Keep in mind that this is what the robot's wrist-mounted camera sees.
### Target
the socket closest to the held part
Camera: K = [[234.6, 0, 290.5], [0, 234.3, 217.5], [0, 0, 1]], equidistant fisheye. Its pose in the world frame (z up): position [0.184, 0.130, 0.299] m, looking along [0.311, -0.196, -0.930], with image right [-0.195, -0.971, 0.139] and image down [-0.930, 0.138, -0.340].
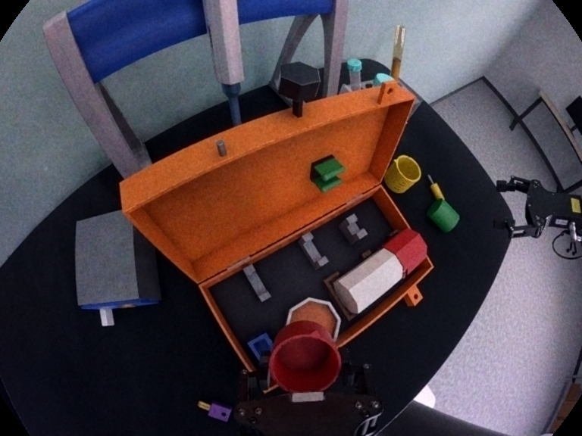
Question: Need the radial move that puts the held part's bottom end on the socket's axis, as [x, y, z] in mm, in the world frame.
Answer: [9.2, -26.8, 0.0]
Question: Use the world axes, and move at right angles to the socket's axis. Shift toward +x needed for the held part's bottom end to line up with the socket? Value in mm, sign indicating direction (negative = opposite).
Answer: +9.2
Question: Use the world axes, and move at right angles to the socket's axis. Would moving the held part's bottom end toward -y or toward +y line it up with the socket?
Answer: -y
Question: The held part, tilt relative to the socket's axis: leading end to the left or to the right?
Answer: right
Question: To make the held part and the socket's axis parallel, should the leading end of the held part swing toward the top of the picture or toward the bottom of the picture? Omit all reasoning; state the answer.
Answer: down
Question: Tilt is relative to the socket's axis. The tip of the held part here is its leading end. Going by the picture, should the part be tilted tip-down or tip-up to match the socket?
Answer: tip-down
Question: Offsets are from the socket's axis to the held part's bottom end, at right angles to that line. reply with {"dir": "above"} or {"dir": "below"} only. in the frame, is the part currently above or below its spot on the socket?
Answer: {"dir": "below"}
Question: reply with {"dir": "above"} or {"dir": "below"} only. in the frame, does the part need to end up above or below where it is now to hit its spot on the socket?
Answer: {"dir": "above"}
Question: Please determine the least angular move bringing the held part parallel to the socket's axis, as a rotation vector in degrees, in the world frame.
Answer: [11, 8, 0]
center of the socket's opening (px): (313, 325)
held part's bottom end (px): (303, 347)
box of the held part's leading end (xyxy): [273, 320, 333, 372]
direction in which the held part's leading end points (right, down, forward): [0.02, 0.17, 0.98]
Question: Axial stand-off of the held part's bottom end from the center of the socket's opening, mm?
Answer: Can't tell exactly when looking along the axis: roughly 46 to 76 mm. A side view would settle it.
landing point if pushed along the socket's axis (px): (293, 337)
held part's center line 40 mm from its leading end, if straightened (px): (313, 357)
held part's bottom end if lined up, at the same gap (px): (328, 331)
